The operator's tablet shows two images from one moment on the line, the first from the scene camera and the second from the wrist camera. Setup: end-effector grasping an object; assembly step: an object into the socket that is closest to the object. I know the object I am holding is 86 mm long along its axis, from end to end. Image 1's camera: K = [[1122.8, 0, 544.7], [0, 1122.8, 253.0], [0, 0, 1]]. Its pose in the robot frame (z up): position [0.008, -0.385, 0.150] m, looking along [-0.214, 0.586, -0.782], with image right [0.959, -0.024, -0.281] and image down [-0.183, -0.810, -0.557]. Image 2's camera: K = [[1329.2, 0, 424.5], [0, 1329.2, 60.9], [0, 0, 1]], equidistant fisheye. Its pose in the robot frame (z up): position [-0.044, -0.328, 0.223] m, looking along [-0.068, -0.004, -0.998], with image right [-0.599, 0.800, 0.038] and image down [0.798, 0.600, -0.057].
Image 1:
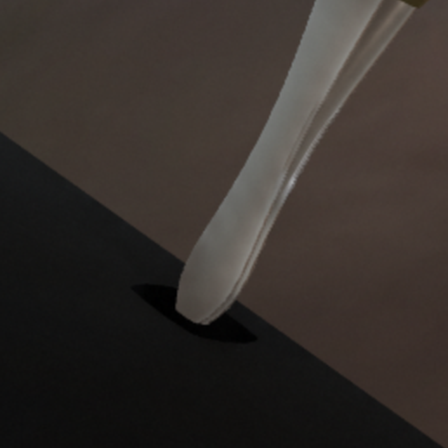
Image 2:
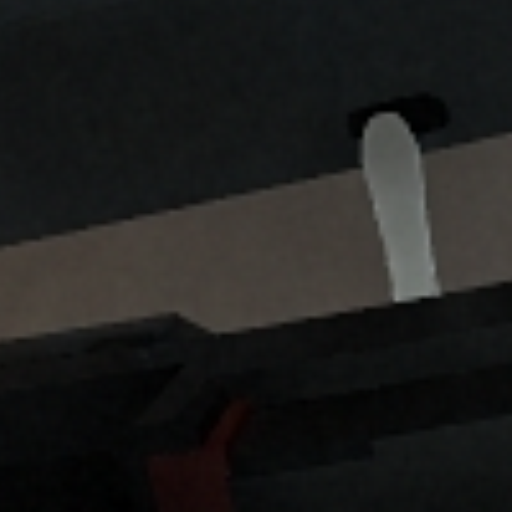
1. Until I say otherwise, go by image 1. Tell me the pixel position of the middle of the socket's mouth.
(194, 313)
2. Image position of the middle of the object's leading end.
(191, 317)
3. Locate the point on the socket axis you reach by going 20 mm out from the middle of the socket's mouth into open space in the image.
(286, 124)
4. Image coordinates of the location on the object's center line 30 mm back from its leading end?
(347, 33)
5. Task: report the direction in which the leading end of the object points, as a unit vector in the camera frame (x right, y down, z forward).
[-0.49, 0.87, 0.02]
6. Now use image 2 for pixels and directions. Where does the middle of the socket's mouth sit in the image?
(398, 120)
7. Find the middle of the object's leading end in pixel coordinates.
(383, 117)
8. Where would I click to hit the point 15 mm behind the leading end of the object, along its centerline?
(407, 244)
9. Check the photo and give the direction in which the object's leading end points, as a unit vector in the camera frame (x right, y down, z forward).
[-0.18, -0.89, 0.41]
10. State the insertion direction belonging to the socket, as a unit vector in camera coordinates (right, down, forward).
[-0.15, -0.86, 0.49]
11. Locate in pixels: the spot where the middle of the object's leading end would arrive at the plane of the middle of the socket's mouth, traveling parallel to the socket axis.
(383, 115)
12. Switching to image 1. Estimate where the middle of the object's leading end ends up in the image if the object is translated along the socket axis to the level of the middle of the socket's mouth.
(190, 319)
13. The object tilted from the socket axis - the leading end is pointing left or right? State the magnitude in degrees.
left, 3°
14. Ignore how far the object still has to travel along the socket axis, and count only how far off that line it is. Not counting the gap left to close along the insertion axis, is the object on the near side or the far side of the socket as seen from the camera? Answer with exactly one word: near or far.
near
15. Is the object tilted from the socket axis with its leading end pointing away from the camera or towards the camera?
towards
